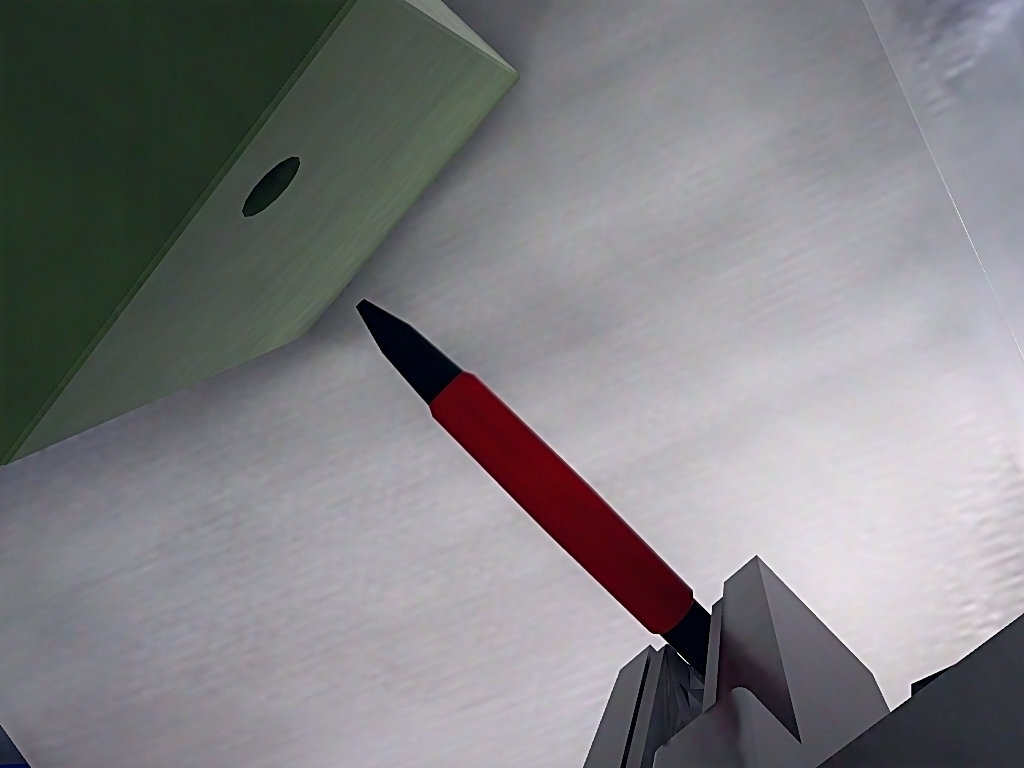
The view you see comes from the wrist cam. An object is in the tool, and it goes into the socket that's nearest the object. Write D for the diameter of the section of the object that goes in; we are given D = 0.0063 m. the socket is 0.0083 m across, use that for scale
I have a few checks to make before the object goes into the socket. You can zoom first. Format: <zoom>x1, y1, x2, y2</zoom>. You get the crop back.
<zoom>50, 90, 670, 710</zoom>
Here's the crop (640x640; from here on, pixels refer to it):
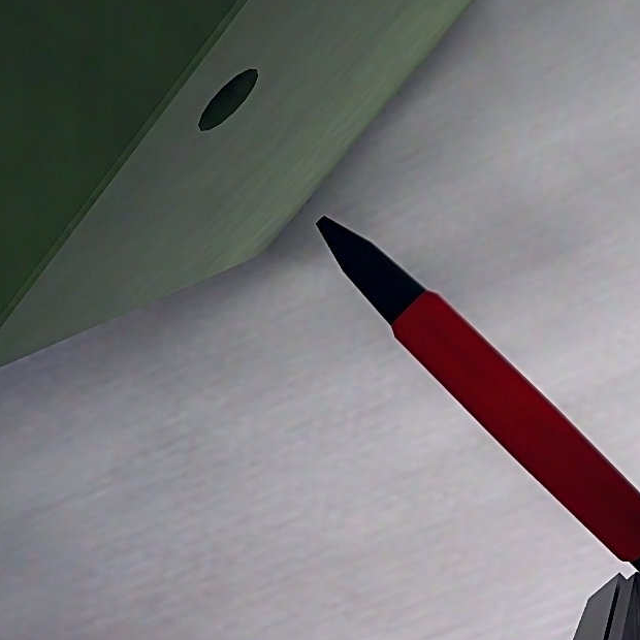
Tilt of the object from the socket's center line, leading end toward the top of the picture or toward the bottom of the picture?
Up
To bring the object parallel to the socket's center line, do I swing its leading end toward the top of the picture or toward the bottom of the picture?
Down
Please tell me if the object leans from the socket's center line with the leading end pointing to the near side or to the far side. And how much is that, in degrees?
Far side, 1.2°
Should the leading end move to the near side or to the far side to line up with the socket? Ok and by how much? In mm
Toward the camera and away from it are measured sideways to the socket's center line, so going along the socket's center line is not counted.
Far side, 4.5 mm
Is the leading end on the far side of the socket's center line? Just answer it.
No
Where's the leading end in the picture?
[320, 220]
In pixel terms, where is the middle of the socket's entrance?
[228, 100]
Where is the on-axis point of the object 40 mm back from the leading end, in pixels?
[615, 513]
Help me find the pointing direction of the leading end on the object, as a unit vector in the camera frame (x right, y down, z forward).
[-0.71, -0.70, 0.00]
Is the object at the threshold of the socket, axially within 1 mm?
No
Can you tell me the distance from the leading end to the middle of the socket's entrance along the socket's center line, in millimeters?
15.6 mm
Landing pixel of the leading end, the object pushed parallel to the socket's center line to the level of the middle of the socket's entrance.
[200, 108]
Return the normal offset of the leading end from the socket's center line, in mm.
5.1 mm
